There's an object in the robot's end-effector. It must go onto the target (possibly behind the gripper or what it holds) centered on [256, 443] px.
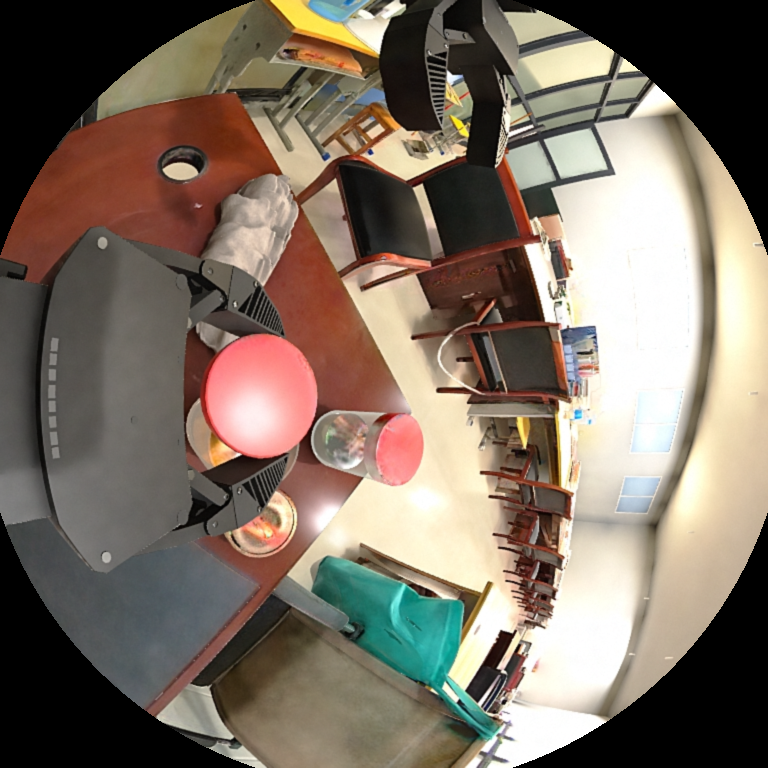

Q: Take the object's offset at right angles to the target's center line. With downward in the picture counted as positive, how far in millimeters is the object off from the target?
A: -29 mm
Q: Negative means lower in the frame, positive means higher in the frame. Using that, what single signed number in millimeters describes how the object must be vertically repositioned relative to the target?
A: -29 mm
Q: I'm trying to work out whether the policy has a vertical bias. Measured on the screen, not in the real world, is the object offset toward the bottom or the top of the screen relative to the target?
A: Top
